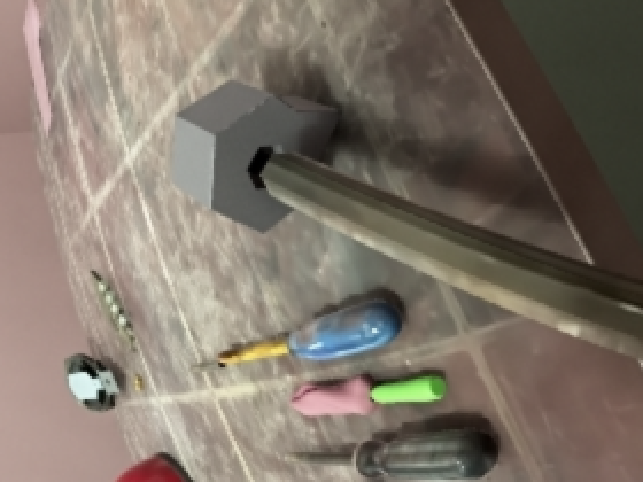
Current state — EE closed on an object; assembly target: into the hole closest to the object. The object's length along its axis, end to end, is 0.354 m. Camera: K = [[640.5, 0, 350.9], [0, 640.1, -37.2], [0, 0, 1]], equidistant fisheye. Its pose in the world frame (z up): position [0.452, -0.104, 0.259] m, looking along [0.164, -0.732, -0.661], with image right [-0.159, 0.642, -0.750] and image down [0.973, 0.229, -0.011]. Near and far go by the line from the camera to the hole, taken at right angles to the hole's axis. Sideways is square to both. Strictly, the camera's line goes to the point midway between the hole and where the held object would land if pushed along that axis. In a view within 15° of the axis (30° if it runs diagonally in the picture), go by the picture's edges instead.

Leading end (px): [279, 171]
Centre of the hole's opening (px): [268, 167]
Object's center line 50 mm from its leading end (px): [355, 207]
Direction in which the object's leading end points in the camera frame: [-0.67, -0.04, 0.74]
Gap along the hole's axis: 10.4 mm
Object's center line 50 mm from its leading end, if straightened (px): [354, 207]
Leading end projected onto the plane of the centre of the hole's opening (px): [265, 165]

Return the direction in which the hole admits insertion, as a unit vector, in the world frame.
[0.19, -0.98, 0.00]

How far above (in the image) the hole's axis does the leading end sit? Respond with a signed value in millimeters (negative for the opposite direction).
0.2

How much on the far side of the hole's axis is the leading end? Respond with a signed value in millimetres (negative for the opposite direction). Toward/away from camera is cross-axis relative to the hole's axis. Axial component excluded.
-1.7
